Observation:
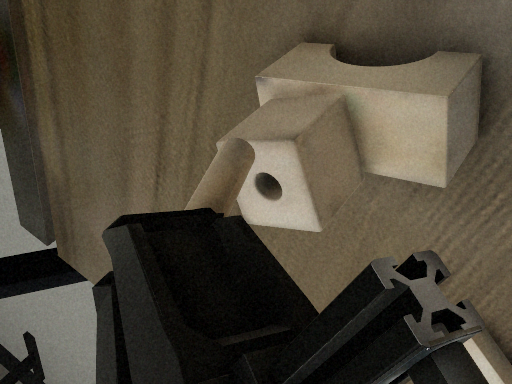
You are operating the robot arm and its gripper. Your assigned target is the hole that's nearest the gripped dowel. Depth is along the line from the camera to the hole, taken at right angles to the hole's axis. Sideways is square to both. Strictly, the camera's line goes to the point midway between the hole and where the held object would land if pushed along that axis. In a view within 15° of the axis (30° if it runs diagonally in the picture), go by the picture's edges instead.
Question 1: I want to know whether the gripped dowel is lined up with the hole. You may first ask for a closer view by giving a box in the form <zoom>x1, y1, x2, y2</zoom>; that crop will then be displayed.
<zoom>100, 40, 340, 280</zoom>
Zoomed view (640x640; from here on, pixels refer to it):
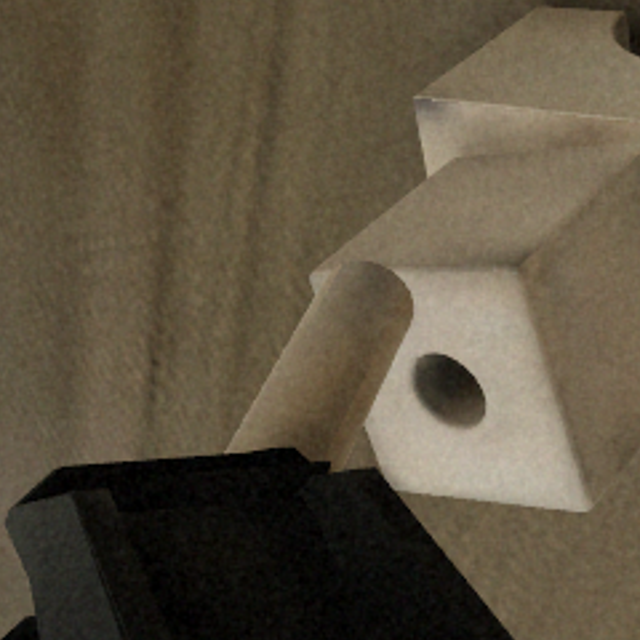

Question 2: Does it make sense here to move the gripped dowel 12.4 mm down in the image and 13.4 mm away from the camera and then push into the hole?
No. Tilt the gripped dowel's tail end 14° up in the image and 15° away from the camera, pivoting on its leading end. Then make that move, and guide it straight in.
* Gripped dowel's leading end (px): (368, 299)
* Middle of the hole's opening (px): (446, 392)
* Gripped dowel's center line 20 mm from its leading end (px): (304, 423)
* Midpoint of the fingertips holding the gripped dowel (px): (148, 534)
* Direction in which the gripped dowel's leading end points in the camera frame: [0.25, -0.59, 0.77]
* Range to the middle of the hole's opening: 15.8 cm
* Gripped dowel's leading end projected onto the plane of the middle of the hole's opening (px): (430, 247)
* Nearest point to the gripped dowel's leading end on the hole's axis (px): (390, 447)
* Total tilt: 20°
